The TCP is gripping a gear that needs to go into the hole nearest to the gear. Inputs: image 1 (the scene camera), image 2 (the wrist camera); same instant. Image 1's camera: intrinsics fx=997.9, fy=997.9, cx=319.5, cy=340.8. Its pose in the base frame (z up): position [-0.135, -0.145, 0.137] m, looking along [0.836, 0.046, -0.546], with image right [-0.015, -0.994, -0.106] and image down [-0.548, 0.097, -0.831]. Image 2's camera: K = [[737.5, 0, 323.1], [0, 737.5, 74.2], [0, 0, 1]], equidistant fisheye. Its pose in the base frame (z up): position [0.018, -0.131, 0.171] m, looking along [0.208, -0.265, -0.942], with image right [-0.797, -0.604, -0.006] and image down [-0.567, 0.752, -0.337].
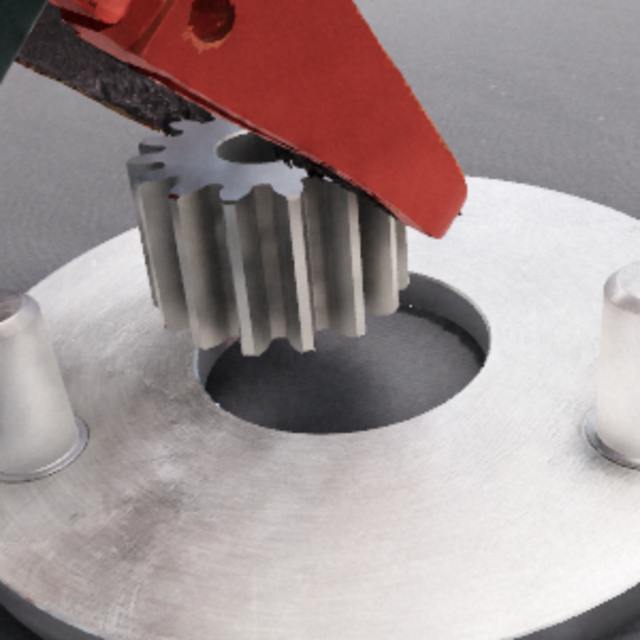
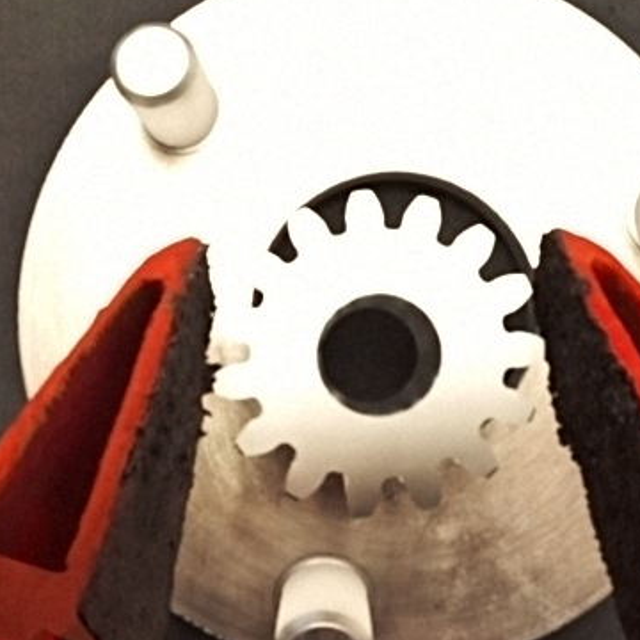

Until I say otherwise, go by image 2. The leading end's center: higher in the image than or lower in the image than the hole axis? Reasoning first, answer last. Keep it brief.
Leading end at [369, 355], hole at [397, 311]
Gap along the axis ≈ 11.4 mm
Pushed straight in, it lands at [365, 352]
Its miss has a component of 40.4 px toward the bottom of the picture
Scale that way ≈ 5.7 px/mm
Offset = 40.4 / 5.7 = 7.1 mm
So: Lower
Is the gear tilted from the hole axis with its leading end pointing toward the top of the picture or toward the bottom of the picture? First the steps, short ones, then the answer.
Leading end at [369, 355]
20 mm back along its center line: [376, 354]
If it were straight, that would be at [377, 360]
The difference has a component of 5.9 px toward the top of the picture
At about 7.51 px/mm, that's 5.9 / 7.51 = 0.8 mm
Its rear end leans asin(0.8 / 20) = 2° that way, so its leading end points toward the bottom of the picture
So: Down
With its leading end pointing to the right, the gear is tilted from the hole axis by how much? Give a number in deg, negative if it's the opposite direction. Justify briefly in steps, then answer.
Leading end at [369, 355]
20 mm back along its center line: [376, 354]
If it were straight, that would be at [377, 360]
The difference has a component of 0.8 px to the left
At about 7.68 px/mm, that's 0.8 / 7.68 = 0.1 mm
Its rear end leans asin(0.1 / 20) = 0° that way
So: 0
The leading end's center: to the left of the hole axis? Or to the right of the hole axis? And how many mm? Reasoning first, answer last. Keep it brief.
Leading end at [369, 355], hole at [397, 311]
Gap along the axis ≈ 11.4 mm
Pushed straight in, it lands at [365, 352]
Its miss has a component of 32.6 px to the left
Scale that way ≈ 5.79 px/mm
Offset = 32.6 / 5.79 = 5.6 mm
So: 5.6 mm left
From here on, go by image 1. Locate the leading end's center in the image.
[280, 288]
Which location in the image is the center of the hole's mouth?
[341, 340]
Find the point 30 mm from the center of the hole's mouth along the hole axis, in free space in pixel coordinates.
[323, 181]
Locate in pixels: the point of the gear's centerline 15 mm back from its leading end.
[271, 206]
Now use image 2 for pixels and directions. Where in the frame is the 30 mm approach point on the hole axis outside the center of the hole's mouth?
[418, 306]
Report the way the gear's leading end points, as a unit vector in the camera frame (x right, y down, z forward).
[0.01, 0.37, 0.93]
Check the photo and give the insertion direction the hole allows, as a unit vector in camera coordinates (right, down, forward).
[0.01, 0.34, 0.94]
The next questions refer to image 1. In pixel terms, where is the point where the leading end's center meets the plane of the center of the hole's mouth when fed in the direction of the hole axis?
[289, 345]
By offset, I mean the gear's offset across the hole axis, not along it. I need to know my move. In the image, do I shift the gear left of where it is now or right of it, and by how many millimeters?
Right of it, 9.0 mm
